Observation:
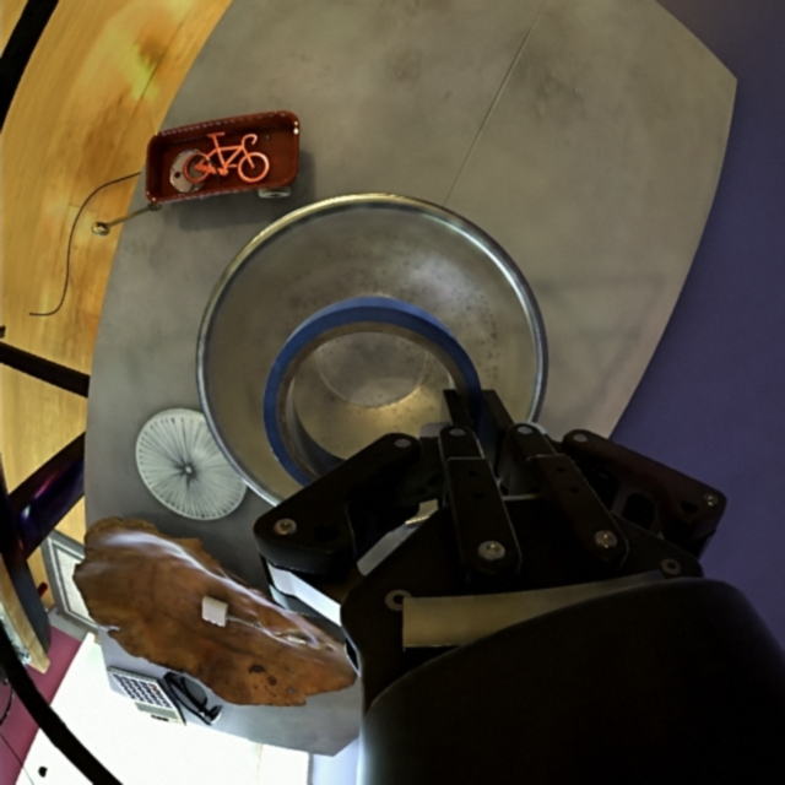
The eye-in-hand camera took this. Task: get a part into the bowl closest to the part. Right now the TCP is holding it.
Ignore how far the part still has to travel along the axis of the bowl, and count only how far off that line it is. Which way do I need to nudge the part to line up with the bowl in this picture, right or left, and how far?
Right, 1.7 mm
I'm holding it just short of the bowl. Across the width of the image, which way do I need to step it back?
To the right.
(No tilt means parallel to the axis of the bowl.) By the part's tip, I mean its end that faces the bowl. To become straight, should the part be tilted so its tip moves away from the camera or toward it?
It should be tilted so its tip moves away from the camera.
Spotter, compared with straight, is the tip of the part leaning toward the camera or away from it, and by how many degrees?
Toward the camera, 3°
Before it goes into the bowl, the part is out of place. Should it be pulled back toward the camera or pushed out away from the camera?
Pushed out
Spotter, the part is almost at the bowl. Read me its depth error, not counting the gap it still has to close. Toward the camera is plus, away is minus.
+1.7 mm
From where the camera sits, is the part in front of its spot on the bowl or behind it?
in front
